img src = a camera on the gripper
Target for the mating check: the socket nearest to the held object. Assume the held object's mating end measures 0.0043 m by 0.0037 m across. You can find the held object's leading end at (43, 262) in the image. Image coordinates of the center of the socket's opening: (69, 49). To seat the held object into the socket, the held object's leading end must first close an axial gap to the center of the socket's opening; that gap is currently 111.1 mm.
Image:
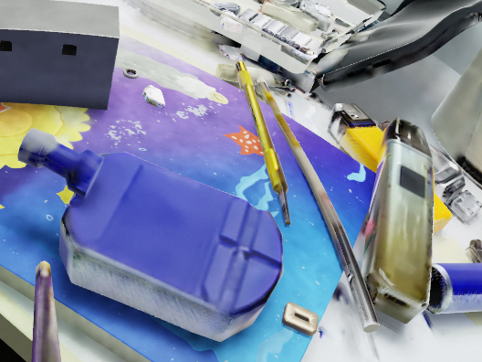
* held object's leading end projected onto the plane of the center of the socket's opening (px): (69, 34)
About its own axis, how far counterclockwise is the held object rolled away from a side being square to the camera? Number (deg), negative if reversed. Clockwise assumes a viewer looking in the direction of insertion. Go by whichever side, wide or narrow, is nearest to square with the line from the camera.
-22
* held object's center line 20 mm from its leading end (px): (47, 345)
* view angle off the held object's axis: 66 deg
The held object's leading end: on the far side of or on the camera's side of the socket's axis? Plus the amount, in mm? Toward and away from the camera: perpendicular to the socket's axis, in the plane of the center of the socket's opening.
camera's side, 6.8 mm
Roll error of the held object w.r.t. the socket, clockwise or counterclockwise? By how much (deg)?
clockwise, 19 deg
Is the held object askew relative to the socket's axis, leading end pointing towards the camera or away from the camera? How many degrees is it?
towards, 13 deg
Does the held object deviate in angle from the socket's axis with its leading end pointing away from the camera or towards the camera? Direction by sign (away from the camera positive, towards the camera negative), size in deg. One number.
-13
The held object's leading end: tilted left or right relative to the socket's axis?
left
